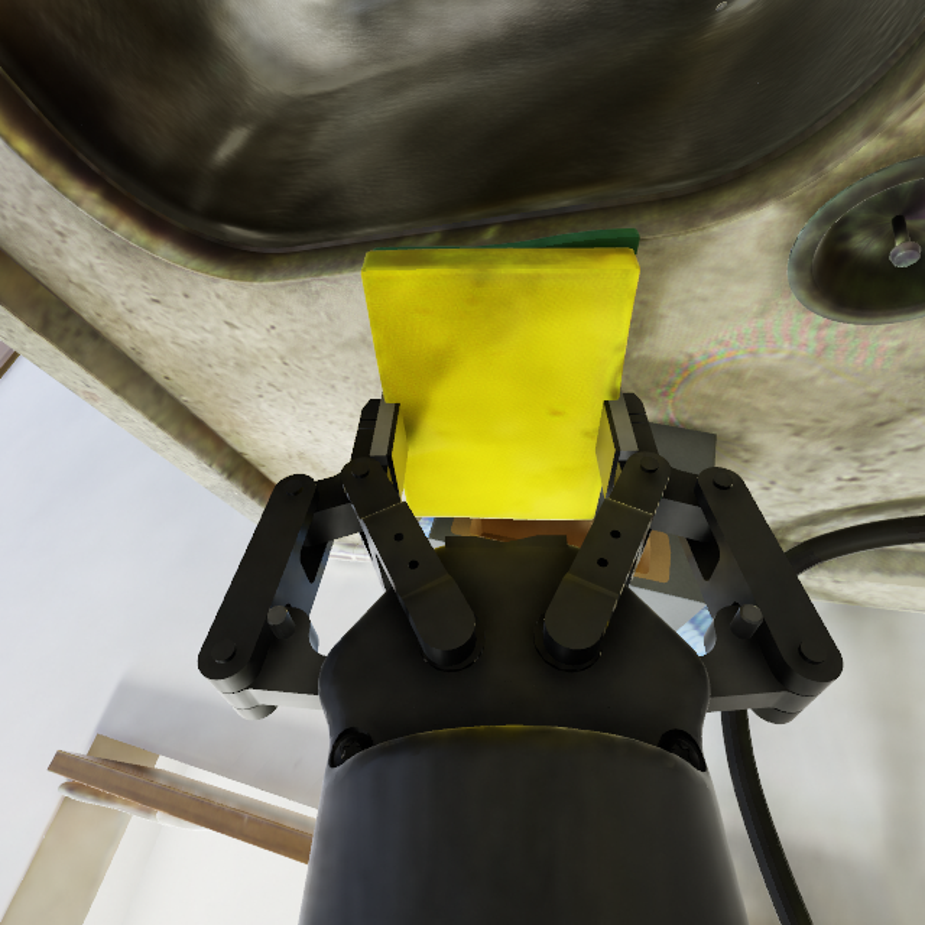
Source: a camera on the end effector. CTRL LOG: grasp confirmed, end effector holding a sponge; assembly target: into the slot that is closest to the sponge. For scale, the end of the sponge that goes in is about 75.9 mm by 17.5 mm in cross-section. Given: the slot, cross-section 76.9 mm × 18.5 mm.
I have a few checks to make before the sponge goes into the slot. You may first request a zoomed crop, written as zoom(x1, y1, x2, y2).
zoom(240, 190, 750, 700)
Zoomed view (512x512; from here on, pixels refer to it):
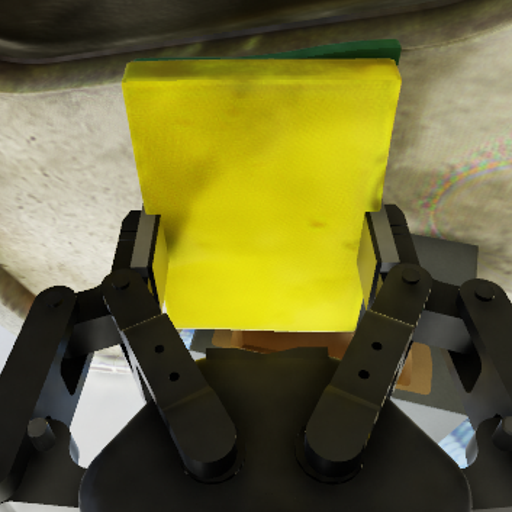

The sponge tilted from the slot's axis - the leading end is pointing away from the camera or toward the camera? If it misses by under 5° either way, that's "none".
toward

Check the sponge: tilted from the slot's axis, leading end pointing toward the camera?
yes

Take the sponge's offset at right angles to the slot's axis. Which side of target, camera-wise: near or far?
Far.

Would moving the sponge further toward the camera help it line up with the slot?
Yes

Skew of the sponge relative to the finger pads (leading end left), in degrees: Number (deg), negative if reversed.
0

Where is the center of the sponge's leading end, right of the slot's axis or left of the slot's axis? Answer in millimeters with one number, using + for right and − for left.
-26

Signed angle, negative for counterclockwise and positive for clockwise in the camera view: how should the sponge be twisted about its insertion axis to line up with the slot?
13°

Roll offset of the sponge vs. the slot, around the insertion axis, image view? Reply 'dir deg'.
ccw 13

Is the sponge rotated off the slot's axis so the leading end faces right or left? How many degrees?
right, 1°

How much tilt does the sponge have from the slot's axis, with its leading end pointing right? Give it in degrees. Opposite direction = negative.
1

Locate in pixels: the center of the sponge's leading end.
[261, 317]

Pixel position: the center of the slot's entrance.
[320, 347]

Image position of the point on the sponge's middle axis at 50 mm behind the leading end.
[261, 227]

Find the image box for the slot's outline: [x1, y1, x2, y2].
[232, 315, 412, 383]

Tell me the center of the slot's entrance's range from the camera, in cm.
24.4 cm

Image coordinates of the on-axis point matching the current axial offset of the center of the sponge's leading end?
[324, 330]
